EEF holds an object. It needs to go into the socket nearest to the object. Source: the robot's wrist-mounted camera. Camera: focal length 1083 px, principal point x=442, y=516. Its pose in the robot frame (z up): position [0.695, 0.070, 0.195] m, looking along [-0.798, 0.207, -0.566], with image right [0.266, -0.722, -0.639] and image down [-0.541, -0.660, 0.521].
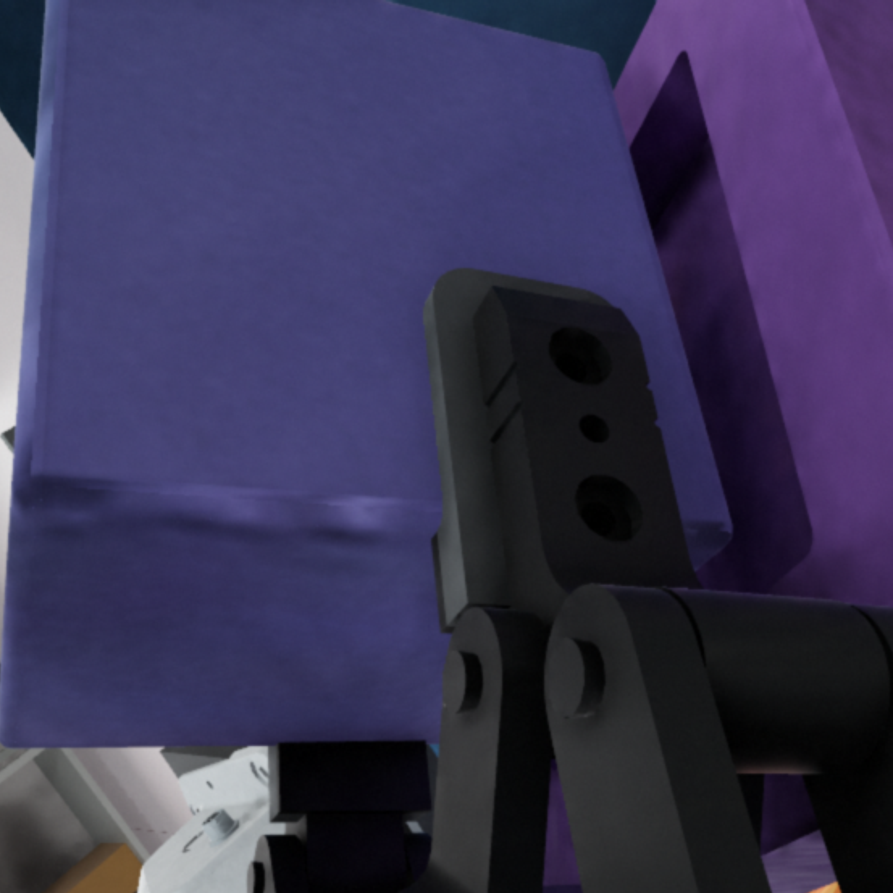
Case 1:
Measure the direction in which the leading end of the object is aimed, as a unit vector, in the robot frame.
[-0.08, -0.64, -0.77]

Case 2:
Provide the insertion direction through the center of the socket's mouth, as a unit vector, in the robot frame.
[0.00, -0.70, -0.72]
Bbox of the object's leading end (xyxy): [431, 54, 748, 745]

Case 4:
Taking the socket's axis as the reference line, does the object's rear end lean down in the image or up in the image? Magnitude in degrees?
Down, 1 degree
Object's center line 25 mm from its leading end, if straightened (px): x=373, y=406
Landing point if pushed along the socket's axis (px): x=600, y=432
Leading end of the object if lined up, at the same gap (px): x=555, y=428
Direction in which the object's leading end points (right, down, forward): [0.93, 0.06, 0.37]

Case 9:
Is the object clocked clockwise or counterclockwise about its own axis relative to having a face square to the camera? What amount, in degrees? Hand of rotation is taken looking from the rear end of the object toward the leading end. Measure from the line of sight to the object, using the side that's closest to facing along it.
Counterclockwise, 35 degrees

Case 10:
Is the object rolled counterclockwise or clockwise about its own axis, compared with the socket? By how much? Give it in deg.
Clockwise, 1 degree

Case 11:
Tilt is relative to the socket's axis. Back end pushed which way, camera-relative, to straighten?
Away from the camera.

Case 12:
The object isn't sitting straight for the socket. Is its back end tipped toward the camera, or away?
Toward
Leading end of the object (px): x=544, y=426
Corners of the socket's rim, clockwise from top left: x=684, y=43, x=817, y=547, x=550, y=774, x=507, y=377

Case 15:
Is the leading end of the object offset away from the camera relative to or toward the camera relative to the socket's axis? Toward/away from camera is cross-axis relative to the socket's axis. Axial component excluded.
Away

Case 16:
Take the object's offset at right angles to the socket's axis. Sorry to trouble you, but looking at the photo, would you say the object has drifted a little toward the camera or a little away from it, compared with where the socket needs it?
away
